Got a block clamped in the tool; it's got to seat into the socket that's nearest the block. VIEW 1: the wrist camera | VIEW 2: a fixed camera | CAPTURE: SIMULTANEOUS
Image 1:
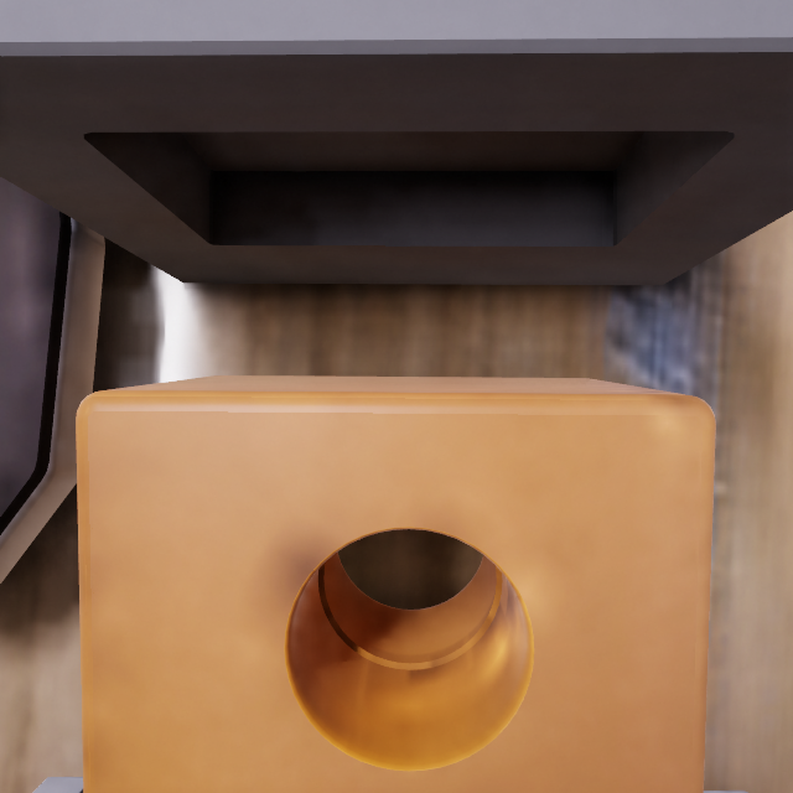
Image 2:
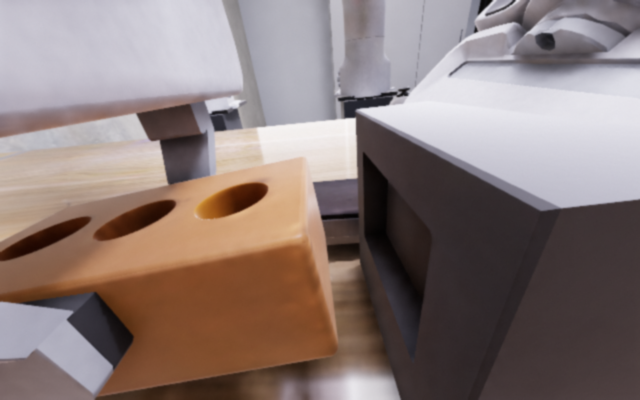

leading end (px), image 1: (397, 382)
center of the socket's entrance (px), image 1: (408, 202)
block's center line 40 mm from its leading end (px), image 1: (395, 747)
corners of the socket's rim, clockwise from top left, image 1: (76, 132), (741, 130), (614, 246), (211, 245)
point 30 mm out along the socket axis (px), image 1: (405, 475)
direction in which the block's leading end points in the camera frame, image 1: [0.01, -1.00, -0.06]
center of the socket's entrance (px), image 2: (382, 235)
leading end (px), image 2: (319, 235)
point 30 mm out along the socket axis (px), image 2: (289, 245)
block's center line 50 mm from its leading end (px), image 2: (171, 264)
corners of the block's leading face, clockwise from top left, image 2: (306, 154), (325, 234), (340, 355), (306, 237)
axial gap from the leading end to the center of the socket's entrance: 20.0 mm
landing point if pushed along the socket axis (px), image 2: (382, 227)
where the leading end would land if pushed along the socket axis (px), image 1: (399, 196)
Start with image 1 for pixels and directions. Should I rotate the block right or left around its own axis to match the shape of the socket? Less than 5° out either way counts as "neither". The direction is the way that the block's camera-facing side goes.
neither
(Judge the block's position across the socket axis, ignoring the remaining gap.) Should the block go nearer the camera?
No
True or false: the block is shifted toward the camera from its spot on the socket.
True
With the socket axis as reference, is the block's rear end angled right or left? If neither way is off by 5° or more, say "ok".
ok
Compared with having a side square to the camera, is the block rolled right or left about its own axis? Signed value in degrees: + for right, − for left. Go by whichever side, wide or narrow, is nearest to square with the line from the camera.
-1
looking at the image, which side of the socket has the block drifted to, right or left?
left
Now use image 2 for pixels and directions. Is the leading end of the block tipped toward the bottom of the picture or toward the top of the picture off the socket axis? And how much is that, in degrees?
up, 5°
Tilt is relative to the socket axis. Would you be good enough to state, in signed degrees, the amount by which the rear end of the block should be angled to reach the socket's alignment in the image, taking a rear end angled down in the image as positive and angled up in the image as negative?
-5°
